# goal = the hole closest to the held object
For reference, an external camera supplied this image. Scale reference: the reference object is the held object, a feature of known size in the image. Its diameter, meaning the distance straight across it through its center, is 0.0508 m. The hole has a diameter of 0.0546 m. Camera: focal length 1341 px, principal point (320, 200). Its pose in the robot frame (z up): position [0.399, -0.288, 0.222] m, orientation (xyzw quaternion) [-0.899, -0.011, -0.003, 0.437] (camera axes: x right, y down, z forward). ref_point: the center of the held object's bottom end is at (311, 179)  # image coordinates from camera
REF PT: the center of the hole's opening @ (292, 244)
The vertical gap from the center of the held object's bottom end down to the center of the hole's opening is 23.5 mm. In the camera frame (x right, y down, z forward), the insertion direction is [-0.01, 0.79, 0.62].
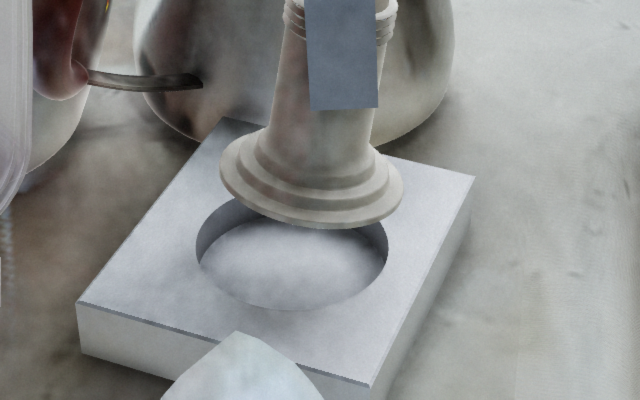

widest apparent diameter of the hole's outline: 193 px
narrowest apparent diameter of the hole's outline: 124 px
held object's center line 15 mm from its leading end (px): (319, 130)
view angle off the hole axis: 50°
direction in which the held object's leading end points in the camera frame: [-0.15, 0.85, 0.51]
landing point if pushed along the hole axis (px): (310, 245)
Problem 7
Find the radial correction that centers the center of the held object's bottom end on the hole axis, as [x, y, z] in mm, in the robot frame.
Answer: [-5.1, 0.2, 0.0]
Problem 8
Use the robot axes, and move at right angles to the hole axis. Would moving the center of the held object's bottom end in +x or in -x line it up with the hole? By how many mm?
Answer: 5.1 mm -x
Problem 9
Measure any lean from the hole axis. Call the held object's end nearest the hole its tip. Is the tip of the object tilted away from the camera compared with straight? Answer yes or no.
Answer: no
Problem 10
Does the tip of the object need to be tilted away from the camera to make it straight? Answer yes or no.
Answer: yes
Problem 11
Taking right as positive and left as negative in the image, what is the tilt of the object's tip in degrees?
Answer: -8°
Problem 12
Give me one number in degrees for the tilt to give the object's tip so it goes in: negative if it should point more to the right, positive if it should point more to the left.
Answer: -8°
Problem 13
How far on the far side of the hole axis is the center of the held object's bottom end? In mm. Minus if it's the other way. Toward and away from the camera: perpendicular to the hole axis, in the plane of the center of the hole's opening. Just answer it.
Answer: -0.3
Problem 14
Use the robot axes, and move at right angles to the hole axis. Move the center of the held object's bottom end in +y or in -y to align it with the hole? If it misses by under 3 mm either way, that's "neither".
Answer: neither
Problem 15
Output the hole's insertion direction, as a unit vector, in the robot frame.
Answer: [0.00, 0.00, -1.00]
